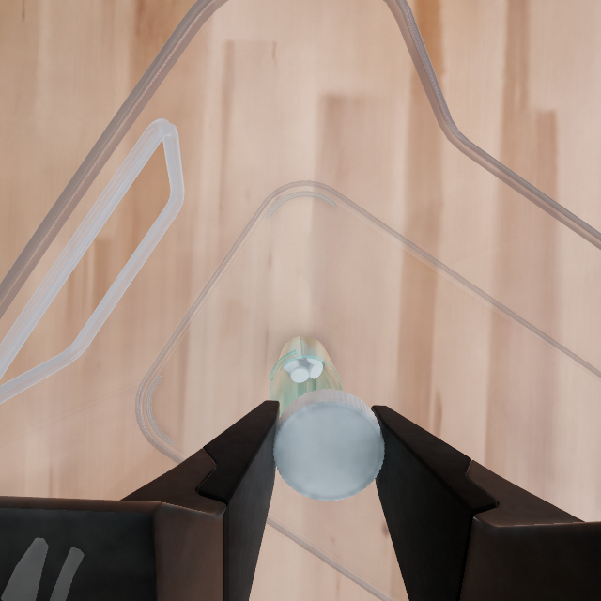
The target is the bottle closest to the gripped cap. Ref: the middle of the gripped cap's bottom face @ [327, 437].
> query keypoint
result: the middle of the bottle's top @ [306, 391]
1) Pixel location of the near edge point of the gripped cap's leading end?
[320, 388]

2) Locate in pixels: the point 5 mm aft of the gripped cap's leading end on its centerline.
[328, 448]

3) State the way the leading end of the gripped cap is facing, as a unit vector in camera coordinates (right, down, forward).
[0.01, -0.20, 0.98]

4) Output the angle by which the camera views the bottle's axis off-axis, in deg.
14.4°

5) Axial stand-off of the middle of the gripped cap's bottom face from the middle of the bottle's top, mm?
Can't tell exactly from nearly end-on: about 15 to 28 mm. A look from the side would settle it.

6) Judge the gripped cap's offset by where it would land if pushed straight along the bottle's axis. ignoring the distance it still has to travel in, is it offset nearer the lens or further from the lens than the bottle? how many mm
further from the lens, 6 mm

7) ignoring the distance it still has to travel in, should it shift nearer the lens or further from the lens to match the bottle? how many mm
nearer the lens, 6 mm

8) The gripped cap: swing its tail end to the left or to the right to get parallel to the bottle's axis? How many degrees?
Right, 2.0°

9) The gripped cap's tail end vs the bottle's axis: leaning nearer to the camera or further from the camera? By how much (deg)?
Further, 10.4°

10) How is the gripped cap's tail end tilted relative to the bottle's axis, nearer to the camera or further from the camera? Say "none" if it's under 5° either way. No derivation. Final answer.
Further

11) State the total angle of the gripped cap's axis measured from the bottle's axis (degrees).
10.6°
